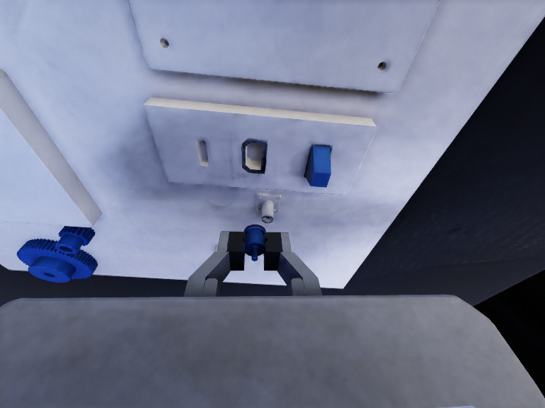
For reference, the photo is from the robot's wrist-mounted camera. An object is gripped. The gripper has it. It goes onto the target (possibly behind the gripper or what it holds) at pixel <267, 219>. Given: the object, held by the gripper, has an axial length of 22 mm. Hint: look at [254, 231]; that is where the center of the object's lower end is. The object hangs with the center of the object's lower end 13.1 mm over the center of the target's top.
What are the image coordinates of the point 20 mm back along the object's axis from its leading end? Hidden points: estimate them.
[254, 257]
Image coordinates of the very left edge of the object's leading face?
[243, 231]
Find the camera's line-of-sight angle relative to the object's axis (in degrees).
46°
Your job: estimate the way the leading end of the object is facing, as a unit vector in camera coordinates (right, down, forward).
[-0.06, -0.63, 0.78]
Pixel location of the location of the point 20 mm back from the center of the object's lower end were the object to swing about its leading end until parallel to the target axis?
[252, 259]
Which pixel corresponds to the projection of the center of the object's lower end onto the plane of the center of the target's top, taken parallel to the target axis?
[256, 216]
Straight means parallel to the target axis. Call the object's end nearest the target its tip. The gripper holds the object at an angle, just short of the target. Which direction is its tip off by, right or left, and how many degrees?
Left, 4 degrees
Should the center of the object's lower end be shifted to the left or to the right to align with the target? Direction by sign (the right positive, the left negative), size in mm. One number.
7.8
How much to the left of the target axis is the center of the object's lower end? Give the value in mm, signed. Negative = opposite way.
7.8
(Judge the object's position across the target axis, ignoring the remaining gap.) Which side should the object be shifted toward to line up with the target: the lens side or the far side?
the far side
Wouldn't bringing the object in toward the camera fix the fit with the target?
No
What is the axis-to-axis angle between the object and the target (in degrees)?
8°
